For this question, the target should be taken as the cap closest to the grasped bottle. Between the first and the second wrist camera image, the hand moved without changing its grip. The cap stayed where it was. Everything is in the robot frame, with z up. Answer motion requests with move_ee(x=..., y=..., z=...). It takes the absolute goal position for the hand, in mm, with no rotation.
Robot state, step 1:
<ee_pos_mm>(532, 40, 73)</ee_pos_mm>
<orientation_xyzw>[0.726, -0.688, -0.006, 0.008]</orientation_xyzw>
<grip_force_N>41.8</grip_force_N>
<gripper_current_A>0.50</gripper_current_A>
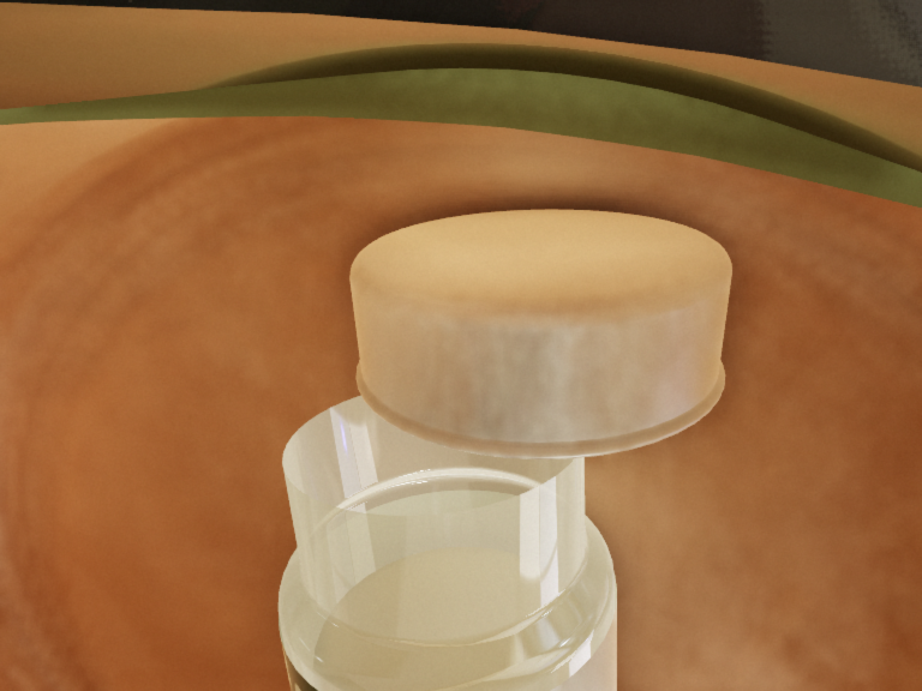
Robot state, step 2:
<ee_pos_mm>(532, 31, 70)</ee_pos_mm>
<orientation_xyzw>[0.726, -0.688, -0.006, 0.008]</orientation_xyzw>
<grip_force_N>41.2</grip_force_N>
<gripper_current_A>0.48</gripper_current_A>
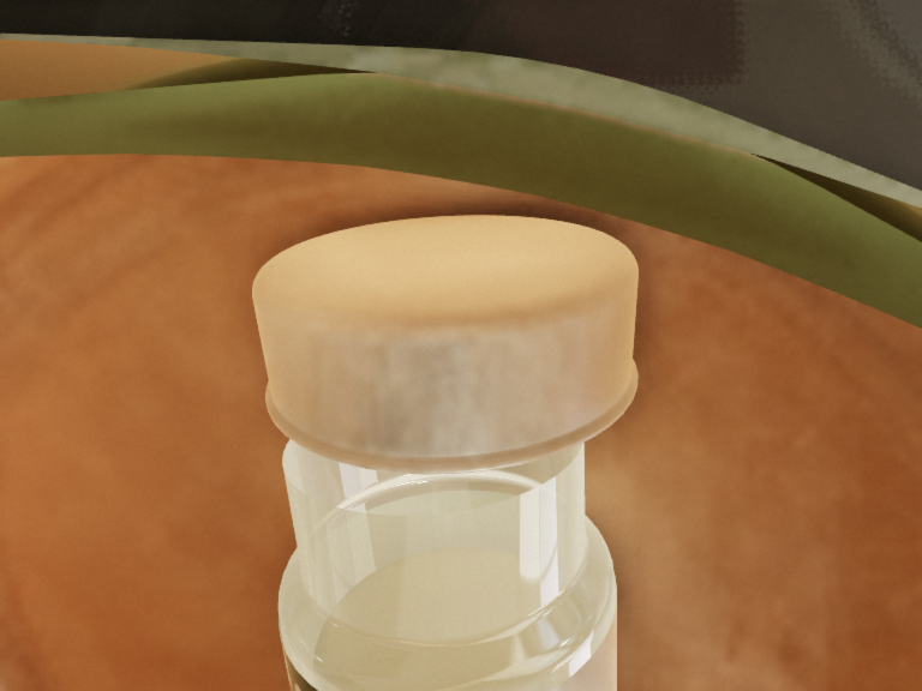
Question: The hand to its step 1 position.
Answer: move_ee(x=532, y=40, z=73)

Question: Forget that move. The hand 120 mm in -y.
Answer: move_ee(x=532, y=-89, z=70)
